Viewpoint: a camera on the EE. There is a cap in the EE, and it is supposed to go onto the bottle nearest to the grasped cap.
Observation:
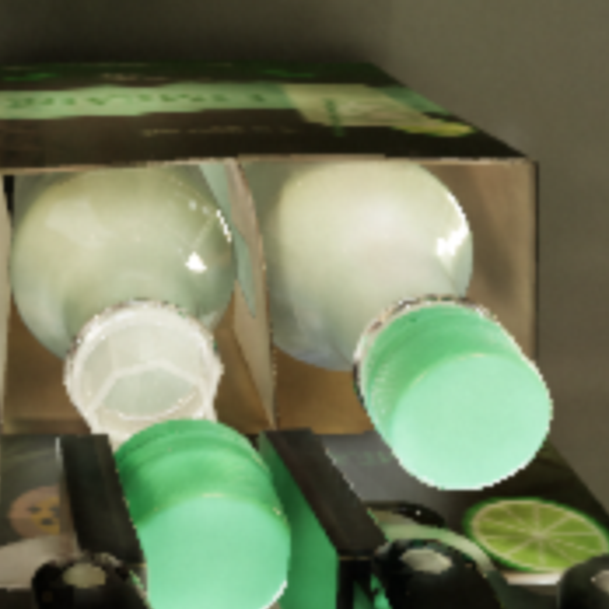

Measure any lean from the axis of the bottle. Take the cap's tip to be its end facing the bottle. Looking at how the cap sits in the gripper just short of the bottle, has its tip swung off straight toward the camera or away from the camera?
Its tip has swung 4.6° toward the camera.
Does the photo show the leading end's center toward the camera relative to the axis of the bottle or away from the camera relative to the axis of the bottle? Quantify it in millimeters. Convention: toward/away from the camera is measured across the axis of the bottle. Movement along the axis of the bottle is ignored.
5.2 mm away
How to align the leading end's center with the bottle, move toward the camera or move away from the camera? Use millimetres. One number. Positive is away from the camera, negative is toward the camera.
-5.2
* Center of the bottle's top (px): [151, 418]
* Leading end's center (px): [181, 488]
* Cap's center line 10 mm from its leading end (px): [193, 530]
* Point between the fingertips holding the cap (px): [182, 492]
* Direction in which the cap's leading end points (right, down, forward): [-0.05, -0.41, 0.91]
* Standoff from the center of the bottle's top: 13.3 mm
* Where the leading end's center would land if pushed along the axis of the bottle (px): [171, 444]
